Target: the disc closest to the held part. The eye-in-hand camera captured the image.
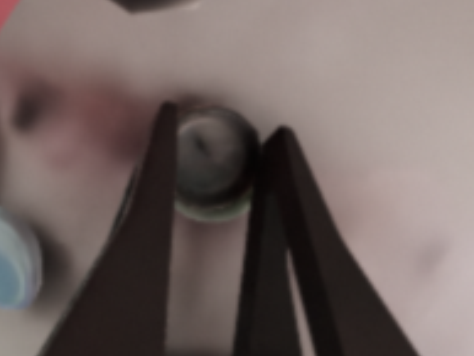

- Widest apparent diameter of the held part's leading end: 106 px
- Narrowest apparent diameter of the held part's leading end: 100 px
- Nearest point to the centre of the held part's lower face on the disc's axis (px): [216, 171]
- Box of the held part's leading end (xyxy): [154, 104, 259, 205]
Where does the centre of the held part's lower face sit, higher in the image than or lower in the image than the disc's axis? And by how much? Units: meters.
0.0040 m higher
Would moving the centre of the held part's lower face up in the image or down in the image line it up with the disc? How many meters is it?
0.0040 m down
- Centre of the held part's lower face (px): [208, 156]
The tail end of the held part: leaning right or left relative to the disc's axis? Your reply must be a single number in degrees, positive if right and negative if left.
5
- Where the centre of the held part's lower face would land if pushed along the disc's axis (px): [206, 153]
